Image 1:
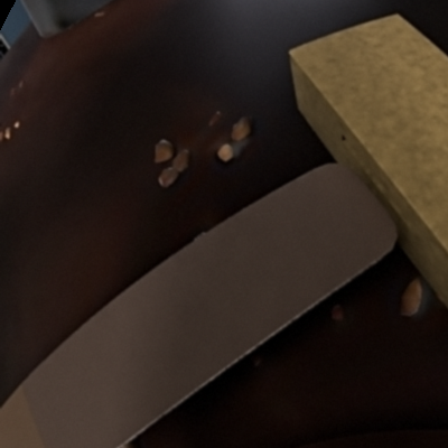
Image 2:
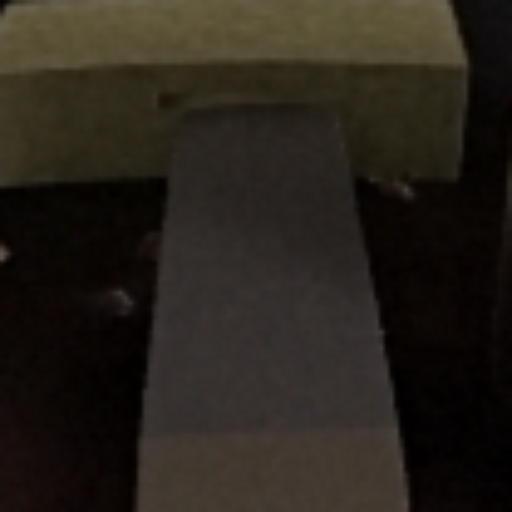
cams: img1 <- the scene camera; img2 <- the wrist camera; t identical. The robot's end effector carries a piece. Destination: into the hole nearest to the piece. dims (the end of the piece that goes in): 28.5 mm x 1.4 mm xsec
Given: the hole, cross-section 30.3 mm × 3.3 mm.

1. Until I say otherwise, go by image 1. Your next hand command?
Tilt the piece's rear end 5° farther from the camera, pivoting on its leading end. Shift the piece 3 mm up in the image and 1 mm farther from the camera. Then slide it straight in.
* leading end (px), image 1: x=373, y=194
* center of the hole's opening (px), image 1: x=374, y=179
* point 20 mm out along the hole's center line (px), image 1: x=304, y=222
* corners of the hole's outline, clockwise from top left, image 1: x=342, y=133, x=412, y=224, x=410, y=229, x=342, y=141
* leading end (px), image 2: x=256, y=106
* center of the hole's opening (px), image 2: x=238, y=98
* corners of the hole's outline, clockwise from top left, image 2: x=154, y=93, x=322, y=91, x=322, y=106, x=155, y=108
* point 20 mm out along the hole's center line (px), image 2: x=237, y=143
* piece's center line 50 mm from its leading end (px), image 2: x=260, y=211
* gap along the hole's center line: 2 mm
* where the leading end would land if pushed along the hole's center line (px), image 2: x=256, y=101
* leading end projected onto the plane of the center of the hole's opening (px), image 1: x=381, y=189
